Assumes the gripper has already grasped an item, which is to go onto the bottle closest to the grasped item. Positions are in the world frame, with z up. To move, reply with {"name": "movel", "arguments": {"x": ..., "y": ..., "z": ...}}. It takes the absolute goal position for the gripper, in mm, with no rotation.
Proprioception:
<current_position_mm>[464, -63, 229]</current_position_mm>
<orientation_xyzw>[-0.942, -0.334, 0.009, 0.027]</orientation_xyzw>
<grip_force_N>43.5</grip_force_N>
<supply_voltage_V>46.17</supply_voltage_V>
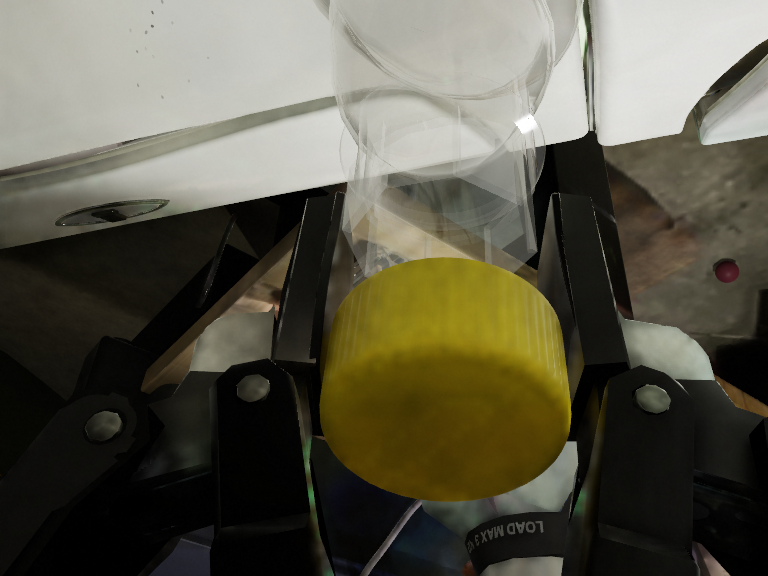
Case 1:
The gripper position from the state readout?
[464, -63, 229]
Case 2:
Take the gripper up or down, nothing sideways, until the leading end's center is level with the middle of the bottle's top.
{"name": "movel", "arguments": {"x": 464, "y": -63, "z": 218}}
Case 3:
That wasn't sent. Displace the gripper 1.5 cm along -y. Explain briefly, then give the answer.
Now at [464, -63, 229]
Move by [0, -15, 0]
x: 464 + 0 = 464
y: -63 - 15 = -78
z: 229 + 0 = 229
Final answer: {"name": "movel", "arguments": {"x": 464, "y": -78, "z": 229}}
